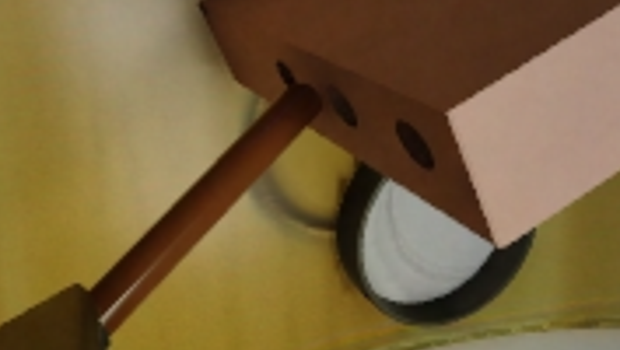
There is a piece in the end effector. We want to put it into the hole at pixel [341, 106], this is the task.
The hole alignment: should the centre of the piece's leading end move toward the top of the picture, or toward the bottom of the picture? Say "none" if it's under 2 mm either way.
Down
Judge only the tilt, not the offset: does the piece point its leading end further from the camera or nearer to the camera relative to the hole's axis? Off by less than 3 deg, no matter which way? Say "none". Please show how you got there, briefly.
If it were straight, the piece would be seen about 73° from end-on
It's seen about 59° from end-on
Its tail end leans 73 - 59 = 14° nearer to the camera, so its leading end points further from the camera
So: Further
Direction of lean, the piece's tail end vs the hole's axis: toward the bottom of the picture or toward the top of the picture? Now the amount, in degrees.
13 deg down
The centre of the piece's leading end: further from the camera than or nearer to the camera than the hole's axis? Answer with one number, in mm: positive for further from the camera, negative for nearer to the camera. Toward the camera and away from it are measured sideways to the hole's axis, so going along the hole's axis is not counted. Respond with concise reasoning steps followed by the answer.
Leading end at (308, 95), hole at (341, 106)
Gap along the axis ≈ 1.5 mm
Pushed straight in, it lands at (316, 90)
Its miss has a component of 13.0 px further from the camera
Scale that way ≈ 1.93 px/mm
Offset = 13.0 / 1.93 = 6.7 mm
So: +6.7
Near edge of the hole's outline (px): (349, 102)
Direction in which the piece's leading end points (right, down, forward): [0.68, -0.61, 0.41]
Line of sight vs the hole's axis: 72 deg
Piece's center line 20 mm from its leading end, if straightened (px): (204, 157)
